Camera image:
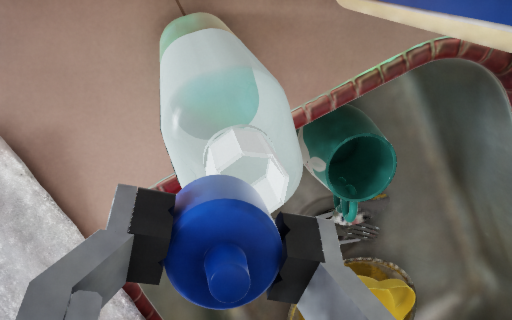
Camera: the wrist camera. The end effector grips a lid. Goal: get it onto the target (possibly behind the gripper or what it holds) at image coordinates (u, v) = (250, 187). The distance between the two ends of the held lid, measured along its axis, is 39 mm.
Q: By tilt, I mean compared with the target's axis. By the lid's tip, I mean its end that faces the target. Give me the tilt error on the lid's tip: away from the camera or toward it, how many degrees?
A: Away from the camera, 9°
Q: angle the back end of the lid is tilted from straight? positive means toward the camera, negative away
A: +9°
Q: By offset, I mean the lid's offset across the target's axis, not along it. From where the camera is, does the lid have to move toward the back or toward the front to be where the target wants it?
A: front
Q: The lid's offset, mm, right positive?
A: -12 mm
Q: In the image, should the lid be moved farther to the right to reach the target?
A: Yes
